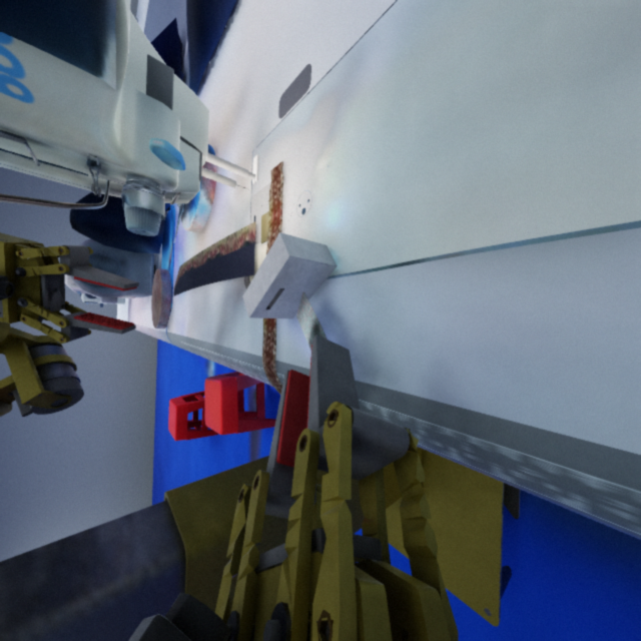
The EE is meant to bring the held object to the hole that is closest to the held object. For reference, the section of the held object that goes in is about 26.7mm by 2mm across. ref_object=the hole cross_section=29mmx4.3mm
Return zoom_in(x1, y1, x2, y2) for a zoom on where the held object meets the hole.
zoom_in(250, 260, 360, 370)
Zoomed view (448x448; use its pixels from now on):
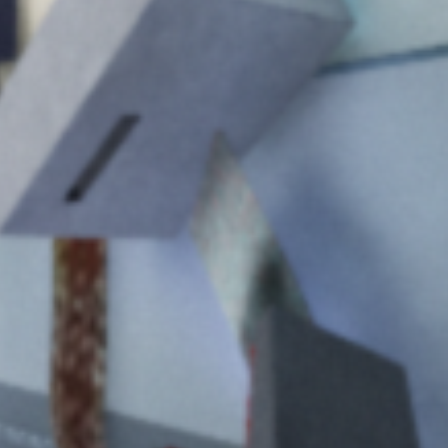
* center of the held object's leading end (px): [204, 181]
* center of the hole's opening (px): [100, 160]
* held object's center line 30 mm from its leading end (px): [247, 295]
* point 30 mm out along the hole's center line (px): [143, 288]
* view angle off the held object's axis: 45 deg
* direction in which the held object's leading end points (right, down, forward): [-0.30, -0.71, 0.64]
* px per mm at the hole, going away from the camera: 2.8
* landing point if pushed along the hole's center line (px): [183, 128]
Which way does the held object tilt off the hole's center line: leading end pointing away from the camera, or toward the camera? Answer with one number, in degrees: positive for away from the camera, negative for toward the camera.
+14
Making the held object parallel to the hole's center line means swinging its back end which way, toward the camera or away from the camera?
away
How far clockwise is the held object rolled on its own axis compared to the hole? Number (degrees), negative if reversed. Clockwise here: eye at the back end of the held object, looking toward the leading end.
-14
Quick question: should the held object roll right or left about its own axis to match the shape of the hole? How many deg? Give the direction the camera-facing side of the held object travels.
right, 14 deg
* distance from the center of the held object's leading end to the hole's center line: 17.7 mm
